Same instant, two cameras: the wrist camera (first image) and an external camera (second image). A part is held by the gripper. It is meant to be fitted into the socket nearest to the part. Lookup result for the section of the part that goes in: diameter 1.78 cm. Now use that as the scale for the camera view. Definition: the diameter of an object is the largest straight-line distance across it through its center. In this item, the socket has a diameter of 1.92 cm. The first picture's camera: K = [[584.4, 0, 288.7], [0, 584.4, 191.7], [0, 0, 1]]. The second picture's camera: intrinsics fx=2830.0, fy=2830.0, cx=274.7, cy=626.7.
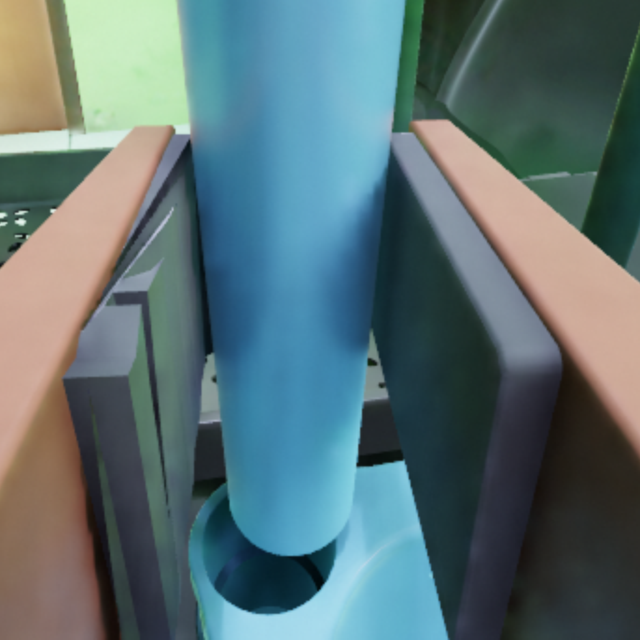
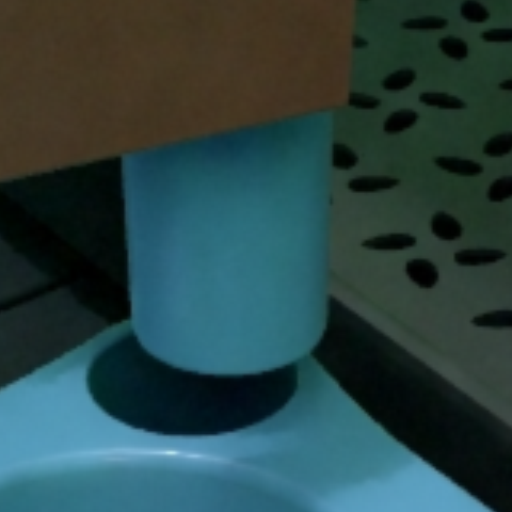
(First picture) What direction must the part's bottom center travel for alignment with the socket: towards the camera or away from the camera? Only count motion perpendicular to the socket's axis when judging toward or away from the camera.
Towards
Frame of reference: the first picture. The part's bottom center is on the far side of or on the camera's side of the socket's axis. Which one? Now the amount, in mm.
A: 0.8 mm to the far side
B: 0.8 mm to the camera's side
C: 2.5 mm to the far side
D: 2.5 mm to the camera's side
C
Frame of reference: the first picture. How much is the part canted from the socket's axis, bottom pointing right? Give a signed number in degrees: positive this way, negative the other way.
1.0
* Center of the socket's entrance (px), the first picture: x=269, y=538
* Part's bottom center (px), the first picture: x=290, y=498
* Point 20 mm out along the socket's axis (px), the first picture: x=268, y=446
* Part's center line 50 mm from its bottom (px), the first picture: x=290, y=194
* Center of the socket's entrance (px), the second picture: x=192, y=374
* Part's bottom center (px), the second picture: x=230, y=331
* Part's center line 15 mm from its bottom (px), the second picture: x=227, y=184
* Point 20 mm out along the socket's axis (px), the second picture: x=187, y=183
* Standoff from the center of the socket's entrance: 5.7 mm
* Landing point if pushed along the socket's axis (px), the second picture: x=230, y=384
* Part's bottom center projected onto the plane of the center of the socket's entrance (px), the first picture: x=290, y=522
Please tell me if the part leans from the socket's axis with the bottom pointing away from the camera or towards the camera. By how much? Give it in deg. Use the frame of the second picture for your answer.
Towards, 1.0 deg
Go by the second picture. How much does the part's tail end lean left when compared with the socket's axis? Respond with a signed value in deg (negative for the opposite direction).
0.1
